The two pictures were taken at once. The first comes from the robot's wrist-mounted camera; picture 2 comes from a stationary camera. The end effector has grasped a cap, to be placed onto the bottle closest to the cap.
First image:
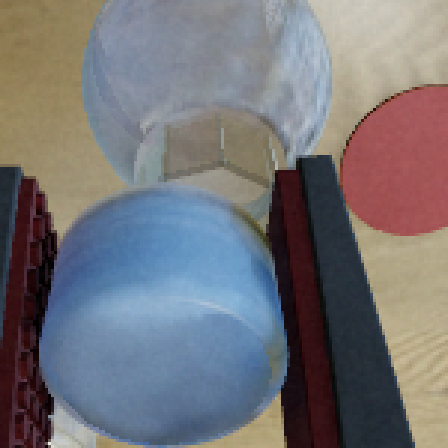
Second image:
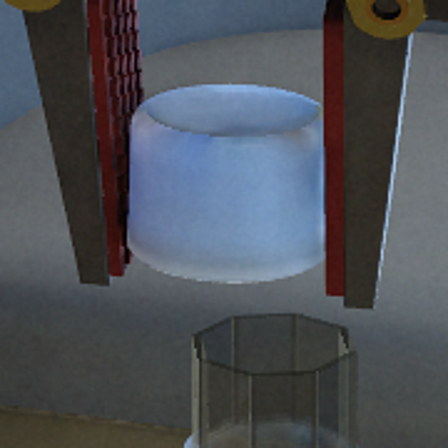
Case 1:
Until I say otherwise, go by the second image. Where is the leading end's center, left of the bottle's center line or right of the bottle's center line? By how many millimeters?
Left, 7.0 mm

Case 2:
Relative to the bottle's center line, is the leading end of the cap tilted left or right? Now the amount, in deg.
Left, 0.8°

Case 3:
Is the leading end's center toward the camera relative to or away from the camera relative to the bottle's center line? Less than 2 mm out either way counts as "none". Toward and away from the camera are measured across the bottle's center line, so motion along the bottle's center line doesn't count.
Away

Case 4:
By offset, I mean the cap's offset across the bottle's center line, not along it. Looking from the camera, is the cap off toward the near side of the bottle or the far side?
Far side

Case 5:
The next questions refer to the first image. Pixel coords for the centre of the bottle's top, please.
[212, 229]

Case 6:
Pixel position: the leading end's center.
[164, 270]

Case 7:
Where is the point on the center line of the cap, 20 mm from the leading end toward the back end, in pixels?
[162, 366]

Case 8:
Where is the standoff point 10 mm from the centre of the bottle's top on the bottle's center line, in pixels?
[214, 265]

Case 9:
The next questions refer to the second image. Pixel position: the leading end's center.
[229, 248]

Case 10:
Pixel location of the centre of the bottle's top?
[273, 343]

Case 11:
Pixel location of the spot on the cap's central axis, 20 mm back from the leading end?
[232, 125]

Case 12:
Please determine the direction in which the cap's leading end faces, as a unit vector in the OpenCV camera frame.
[-0.02, 0.95, 0.30]

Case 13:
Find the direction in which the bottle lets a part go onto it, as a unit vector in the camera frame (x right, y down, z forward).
[-0.01, 0.95, 0.30]

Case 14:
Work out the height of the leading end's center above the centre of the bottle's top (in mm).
14.4 mm

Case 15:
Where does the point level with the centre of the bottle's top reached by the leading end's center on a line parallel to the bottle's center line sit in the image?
[229, 333]

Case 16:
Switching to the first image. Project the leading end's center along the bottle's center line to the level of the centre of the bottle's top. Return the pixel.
[167, 217]
